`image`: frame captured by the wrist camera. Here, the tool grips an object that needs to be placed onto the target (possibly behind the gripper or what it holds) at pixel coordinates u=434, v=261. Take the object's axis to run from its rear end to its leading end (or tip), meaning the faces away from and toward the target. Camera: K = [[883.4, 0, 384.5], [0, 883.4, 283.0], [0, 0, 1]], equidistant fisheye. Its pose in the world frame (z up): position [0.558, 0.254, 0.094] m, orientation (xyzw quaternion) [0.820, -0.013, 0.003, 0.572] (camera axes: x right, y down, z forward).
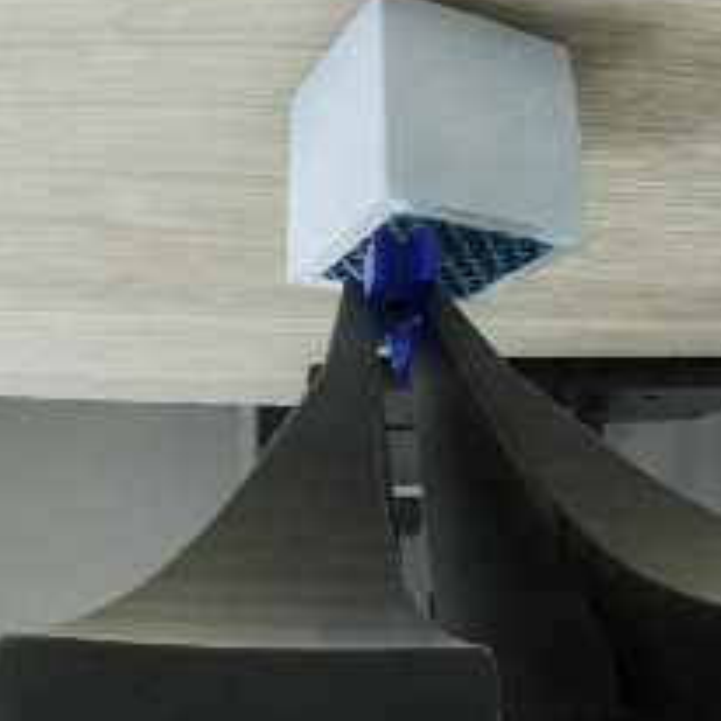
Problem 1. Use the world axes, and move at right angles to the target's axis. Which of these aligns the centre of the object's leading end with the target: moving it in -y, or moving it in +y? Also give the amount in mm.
-y, 0.7 mm
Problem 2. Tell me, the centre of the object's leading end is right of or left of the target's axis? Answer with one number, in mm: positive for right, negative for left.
-8.2
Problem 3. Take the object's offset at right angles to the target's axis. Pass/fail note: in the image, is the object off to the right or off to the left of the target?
Off to the left
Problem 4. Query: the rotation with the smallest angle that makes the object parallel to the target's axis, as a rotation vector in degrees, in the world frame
[2, 1, 0]
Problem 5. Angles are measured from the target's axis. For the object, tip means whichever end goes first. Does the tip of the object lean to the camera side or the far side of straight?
It leans to the far side, by 2°.
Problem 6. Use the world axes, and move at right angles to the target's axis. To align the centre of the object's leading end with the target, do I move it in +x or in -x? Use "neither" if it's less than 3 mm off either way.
+x
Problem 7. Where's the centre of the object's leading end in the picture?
[386, 285]
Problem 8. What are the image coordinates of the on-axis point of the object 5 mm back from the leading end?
[386, 313]
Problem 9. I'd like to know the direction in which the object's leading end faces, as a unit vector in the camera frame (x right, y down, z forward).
[-0.01, -0.93, 0.38]
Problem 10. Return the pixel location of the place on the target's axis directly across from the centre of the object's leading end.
[435, 285]
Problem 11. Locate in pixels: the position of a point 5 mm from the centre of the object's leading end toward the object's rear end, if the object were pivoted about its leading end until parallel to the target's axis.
[386, 313]
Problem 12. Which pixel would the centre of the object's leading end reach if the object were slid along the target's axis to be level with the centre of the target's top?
[385, 261]
